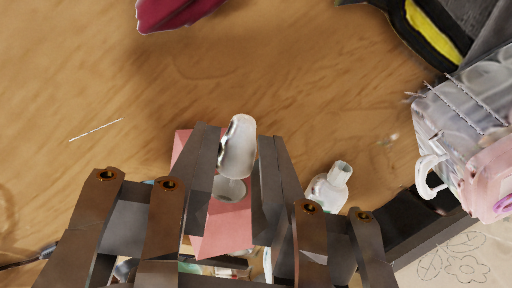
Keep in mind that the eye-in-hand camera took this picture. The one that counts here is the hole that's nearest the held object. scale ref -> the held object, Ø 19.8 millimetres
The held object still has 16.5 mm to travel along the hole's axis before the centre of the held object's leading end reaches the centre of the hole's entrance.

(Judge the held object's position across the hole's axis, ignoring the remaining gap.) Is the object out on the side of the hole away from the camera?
No

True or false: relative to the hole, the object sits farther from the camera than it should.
False

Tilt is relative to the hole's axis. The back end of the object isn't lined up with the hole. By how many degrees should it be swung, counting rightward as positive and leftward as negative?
+2°

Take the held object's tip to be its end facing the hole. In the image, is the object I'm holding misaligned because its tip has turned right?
Yes

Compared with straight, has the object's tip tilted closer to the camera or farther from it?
Closer to the camera.
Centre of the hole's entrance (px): (227, 186)
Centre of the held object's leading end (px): (232, 169)
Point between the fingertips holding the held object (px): (236, 150)
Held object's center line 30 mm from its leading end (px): (245, 118)
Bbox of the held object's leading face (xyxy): [214, 158, 251, 180]
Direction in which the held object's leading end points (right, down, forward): [-0.24, 0.83, 0.50]
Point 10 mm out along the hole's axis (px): (231, 174)
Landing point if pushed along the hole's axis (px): (226, 191)
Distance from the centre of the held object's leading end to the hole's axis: 3.3 mm
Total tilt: 6 deg
